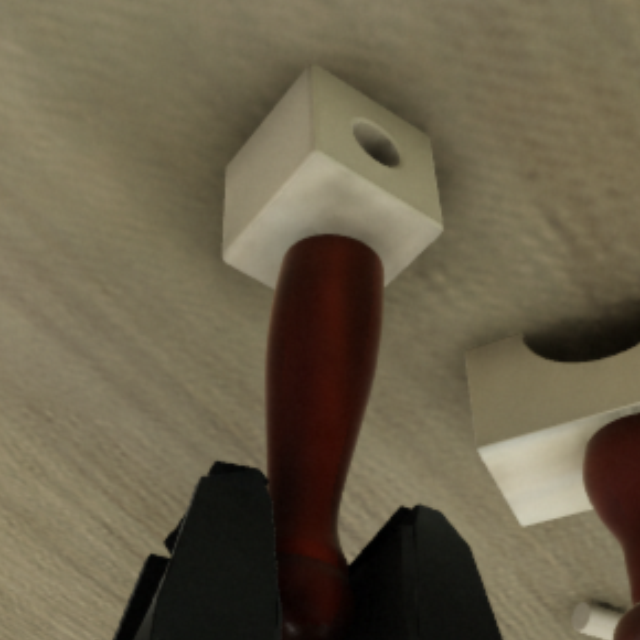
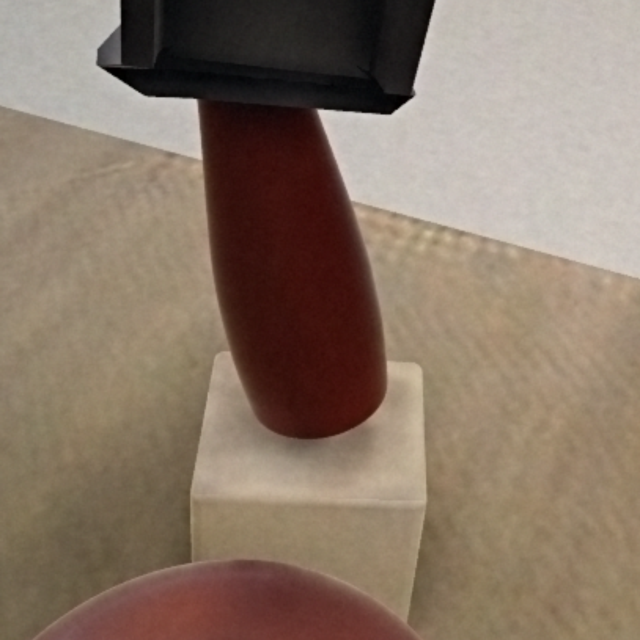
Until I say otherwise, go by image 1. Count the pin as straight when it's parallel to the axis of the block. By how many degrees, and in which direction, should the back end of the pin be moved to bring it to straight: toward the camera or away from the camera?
10.6°, toward the camera
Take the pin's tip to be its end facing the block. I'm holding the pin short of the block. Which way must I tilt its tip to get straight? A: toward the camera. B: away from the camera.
B
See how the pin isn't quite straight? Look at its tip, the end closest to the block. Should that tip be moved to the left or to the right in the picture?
Left
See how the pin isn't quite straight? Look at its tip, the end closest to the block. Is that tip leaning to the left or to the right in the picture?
Right
